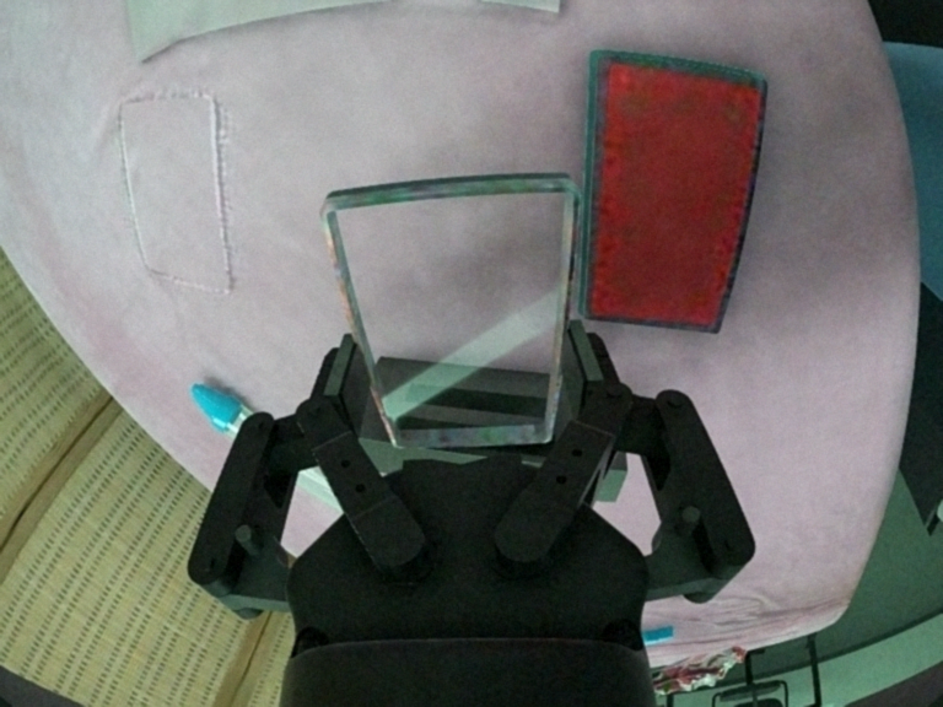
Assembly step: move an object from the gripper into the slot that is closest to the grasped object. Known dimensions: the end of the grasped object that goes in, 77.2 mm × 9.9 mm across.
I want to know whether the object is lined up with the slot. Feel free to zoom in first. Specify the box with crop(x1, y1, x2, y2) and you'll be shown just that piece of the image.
crop(260, 70, 710, 520)
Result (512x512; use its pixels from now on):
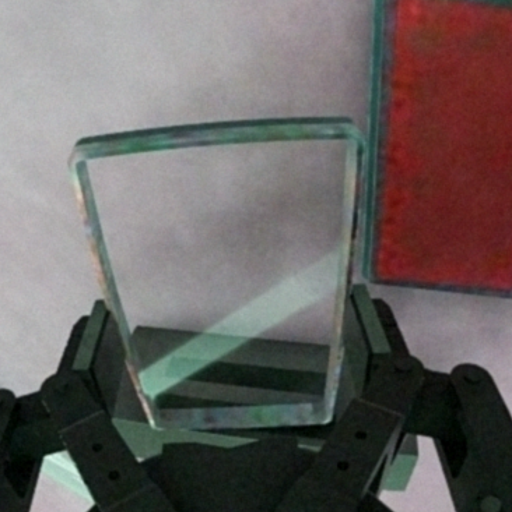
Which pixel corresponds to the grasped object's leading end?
(240, 419)
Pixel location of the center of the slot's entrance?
(241, 416)
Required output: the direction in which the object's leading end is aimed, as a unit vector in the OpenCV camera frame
[0.02, 0.71, 0.71]
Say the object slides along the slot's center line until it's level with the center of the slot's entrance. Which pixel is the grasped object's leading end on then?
(241, 422)
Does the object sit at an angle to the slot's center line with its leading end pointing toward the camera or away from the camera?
away
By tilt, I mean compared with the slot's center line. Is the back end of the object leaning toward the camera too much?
Yes
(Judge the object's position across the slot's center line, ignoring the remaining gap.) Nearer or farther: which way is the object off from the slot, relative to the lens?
Nearer
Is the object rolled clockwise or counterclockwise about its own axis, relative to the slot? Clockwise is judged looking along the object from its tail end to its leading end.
counterclockwise
